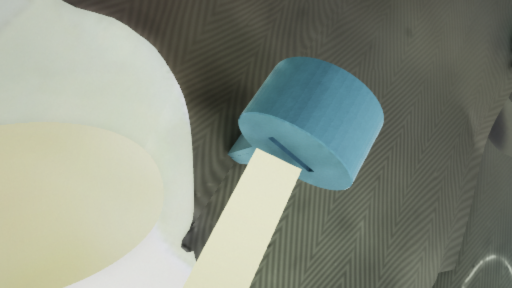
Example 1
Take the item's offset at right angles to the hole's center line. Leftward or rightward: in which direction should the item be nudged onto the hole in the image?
Rightward
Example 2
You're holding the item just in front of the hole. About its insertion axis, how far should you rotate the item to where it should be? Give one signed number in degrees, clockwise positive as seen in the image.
+26°
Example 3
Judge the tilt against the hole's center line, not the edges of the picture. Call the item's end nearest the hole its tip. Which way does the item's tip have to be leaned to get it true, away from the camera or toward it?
Toward
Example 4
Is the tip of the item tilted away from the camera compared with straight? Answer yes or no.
yes
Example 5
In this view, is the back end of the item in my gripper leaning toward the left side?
No
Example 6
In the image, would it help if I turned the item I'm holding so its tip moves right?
Yes
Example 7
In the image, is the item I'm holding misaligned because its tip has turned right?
No
